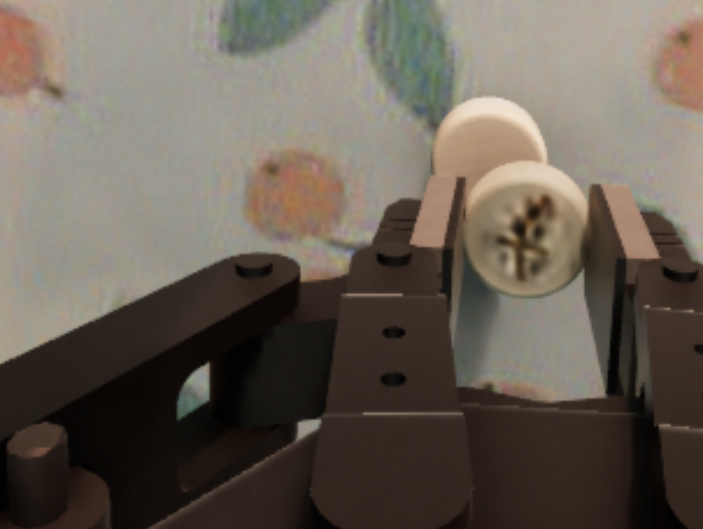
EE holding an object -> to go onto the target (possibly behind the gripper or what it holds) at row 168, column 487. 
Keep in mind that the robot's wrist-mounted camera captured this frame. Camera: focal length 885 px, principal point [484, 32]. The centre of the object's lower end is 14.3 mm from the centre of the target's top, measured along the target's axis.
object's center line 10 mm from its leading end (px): [526, 239]
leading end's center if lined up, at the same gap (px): [484, 188]
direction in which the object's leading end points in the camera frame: [0.04, -0.17, 0.98]
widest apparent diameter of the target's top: 114 px
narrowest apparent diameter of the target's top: 110 px
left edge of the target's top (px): [430, 162]
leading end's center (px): [525, 219]
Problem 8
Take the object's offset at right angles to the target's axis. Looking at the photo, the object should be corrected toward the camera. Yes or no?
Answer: Yes
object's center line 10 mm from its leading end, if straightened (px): [525, 237]
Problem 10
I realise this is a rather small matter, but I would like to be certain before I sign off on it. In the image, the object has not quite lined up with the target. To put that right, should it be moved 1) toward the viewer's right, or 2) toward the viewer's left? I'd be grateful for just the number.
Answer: 2
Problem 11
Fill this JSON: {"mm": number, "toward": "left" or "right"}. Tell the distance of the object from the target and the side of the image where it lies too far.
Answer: {"mm": 8.5, "toward": "right"}
